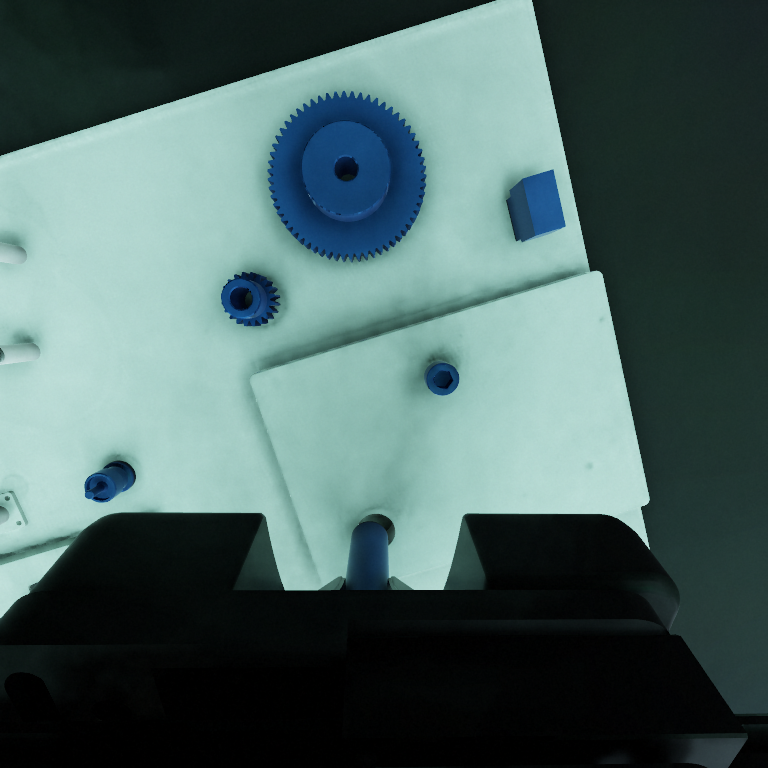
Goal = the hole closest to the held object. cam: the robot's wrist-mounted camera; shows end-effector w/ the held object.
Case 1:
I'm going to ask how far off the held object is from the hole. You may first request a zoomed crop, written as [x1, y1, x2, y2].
[310, 480, 430, 600]
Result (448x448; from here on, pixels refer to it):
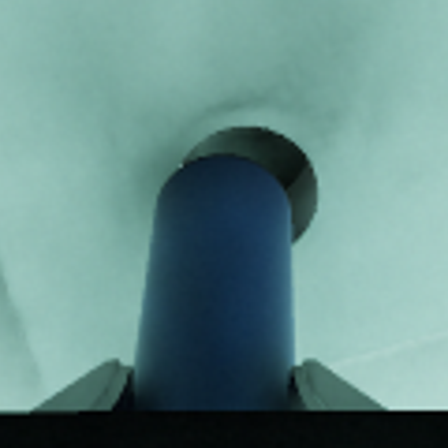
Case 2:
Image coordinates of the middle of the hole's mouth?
(245, 194)
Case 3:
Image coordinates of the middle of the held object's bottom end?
(222, 216)
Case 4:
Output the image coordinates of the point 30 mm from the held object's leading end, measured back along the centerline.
(214, 370)
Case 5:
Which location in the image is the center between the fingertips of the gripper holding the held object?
(202, 400)
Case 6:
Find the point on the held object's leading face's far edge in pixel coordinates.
(223, 279)
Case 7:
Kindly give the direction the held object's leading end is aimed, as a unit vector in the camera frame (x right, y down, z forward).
[-0.01, -0.15, 0.99]
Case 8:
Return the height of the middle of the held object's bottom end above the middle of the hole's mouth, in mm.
1.5 mm
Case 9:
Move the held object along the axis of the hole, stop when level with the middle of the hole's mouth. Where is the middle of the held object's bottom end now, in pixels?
(222, 209)
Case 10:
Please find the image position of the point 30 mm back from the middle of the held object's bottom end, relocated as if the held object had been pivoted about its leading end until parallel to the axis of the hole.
(222, 371)
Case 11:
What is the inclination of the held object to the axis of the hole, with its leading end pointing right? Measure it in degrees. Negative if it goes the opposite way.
1
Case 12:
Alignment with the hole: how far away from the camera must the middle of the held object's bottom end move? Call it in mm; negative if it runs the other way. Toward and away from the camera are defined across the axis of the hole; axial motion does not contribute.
-1.8
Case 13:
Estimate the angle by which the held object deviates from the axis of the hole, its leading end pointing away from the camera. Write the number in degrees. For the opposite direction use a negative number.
0
